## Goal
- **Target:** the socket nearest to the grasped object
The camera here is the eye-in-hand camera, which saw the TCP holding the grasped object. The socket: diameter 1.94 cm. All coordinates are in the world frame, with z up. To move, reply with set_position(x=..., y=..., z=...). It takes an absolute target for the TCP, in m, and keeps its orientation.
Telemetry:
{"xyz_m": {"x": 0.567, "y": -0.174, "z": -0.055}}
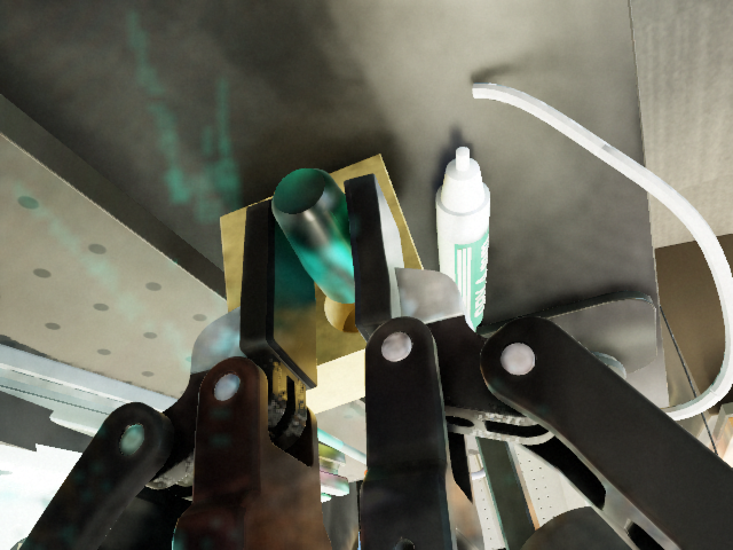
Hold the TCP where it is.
set_position(x=0.567, y=-0.174, z=-0.055)
